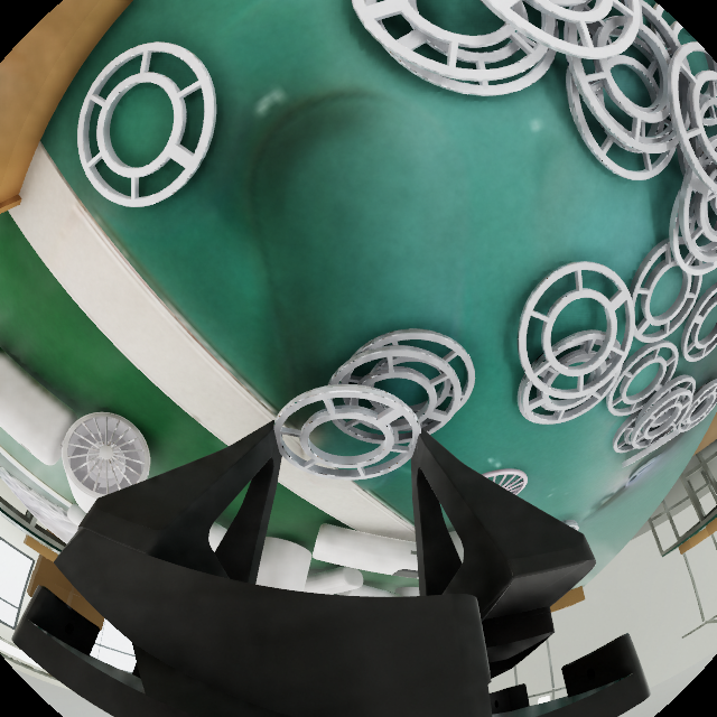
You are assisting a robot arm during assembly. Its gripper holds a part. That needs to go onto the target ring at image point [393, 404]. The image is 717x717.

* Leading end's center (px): (347, 434)
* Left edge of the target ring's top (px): (324, 406)
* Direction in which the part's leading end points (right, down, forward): [-0.02, -0.63, 0.78]
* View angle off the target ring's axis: 48 degrees
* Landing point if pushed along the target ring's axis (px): (348, 409)

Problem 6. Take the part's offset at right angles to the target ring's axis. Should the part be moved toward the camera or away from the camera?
toward the camera

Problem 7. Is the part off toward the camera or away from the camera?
away from the camera

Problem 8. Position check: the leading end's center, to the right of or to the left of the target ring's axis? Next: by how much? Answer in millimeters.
Left, 18 mm

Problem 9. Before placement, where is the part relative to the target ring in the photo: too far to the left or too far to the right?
It's too far to the left.
